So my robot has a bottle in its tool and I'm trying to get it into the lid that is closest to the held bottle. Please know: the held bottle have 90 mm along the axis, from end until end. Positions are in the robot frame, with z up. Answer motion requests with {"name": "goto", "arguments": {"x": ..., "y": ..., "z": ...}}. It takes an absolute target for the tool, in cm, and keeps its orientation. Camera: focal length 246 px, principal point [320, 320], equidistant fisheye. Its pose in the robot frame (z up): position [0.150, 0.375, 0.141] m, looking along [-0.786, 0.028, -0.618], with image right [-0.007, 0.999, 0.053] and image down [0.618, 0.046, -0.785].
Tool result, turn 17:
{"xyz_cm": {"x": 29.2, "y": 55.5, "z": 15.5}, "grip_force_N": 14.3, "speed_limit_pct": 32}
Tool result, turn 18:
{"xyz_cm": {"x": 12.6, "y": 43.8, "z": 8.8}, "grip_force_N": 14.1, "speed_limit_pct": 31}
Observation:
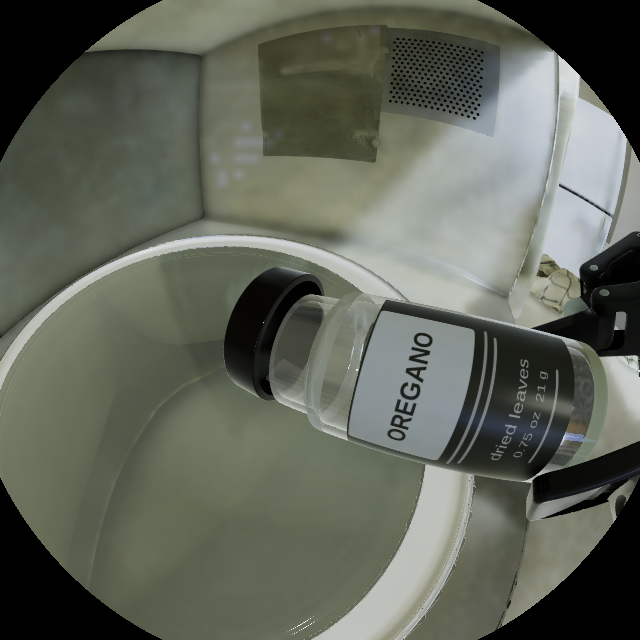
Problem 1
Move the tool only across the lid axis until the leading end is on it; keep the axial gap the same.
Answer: {"name": "goto", "arguments": {"x": 12.5, "y": 43.9, "z": 9.0}}
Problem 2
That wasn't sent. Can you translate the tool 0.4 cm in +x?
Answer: {"name": "goto", "arguments": {"x": 13.0, "y": 43.8, "z": 8.8}}
